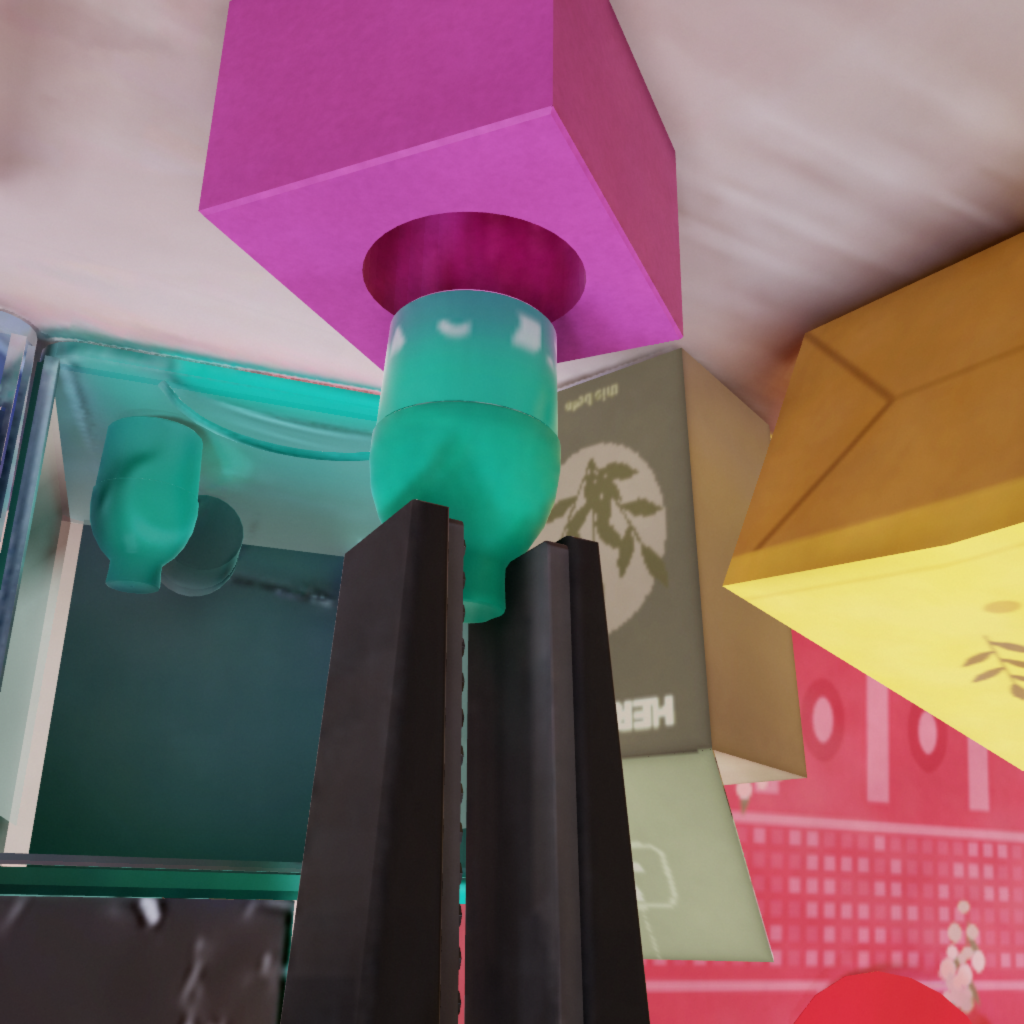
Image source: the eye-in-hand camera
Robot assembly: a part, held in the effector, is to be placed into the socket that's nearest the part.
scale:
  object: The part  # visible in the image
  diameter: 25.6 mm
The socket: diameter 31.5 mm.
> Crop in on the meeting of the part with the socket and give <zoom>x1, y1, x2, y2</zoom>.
<zoom>200, 30, 740, 570</zoom>
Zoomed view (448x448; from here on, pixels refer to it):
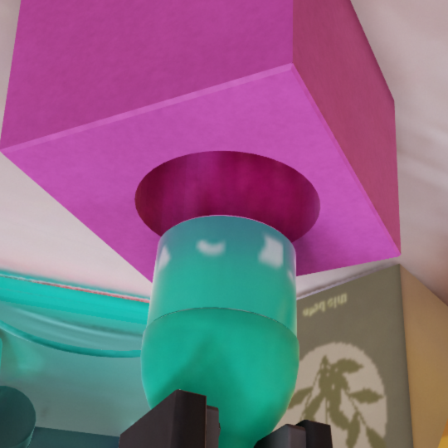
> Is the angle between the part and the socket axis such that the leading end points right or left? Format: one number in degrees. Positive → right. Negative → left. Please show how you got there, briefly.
Leading end at (227, 250)
20 mm back along its center line: (220, 357)
If it were straight, that would be at (223, 357)
The difference has a component of 2.9 px left
At about 6.15 px/mm, that's 2.9 / 6.15 = 0.5 mm
Its tail end leans asin(0.5 / 20) = 1° that way, so its leading end points right
Answer: 1
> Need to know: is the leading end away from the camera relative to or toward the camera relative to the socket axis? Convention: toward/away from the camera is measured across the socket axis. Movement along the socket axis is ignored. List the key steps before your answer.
Leading end at (227, 250), socket at (227, 208)
Gap along the axis ≈ 6.6 mm
Pushed straight in, it lands at (228, 216)
Its miss has a component of 8.9 px away from the camera
Scale that way ≈ 3.21 px/mm
Offset = 8.9 / 3.21 = 2.8 mm
Answer: away
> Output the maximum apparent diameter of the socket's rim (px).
186
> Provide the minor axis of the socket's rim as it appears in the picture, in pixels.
103
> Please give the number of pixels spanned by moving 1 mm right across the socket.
5.9
